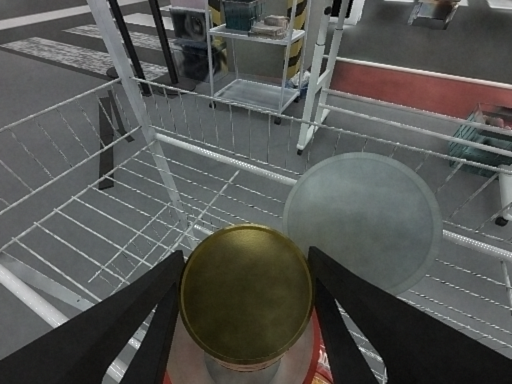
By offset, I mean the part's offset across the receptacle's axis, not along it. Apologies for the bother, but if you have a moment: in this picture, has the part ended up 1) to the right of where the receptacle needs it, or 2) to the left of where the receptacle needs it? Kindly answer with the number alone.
1

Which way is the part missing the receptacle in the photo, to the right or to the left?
It's missing it to the right.

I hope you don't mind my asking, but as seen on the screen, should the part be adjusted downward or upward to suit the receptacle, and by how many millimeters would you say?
Downward, 7.2 mm
